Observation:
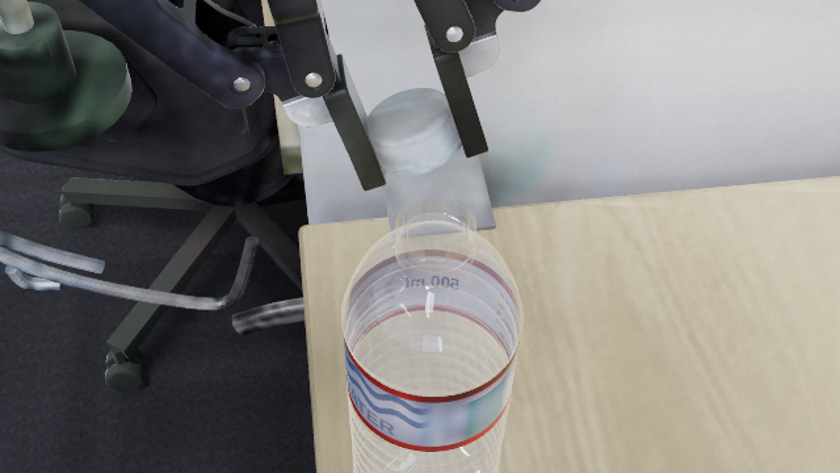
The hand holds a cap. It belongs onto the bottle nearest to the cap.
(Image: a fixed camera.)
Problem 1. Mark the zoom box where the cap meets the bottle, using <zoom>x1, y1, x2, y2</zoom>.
<zoom>320, 110, 520, 310</zoom>
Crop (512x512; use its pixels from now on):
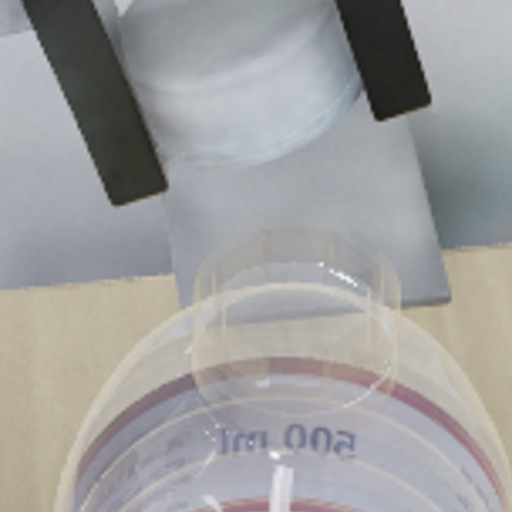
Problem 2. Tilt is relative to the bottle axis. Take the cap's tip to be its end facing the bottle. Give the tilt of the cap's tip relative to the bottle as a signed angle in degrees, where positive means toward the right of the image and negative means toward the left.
+17.9°
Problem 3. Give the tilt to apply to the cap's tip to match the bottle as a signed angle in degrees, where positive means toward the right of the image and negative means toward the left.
-17.9°
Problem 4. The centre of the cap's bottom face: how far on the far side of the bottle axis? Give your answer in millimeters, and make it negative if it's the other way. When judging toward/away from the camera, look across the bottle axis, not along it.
13.2
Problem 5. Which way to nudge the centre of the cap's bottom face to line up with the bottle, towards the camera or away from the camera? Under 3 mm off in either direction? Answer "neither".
towards
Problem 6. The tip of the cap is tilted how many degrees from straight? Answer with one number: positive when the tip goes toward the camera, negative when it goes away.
+6.5°
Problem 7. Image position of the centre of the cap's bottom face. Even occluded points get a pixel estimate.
(251, 89)
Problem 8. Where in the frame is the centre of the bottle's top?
(297, 291)
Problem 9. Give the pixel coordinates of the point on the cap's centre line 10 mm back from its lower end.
(226, 24)
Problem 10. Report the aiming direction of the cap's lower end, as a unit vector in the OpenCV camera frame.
[0.29, 0.70, 0.65]
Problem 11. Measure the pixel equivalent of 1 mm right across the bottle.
8.2
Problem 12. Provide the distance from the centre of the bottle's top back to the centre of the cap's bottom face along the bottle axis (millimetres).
21.1
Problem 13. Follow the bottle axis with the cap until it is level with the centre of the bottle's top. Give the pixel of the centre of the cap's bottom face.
(249, 210)
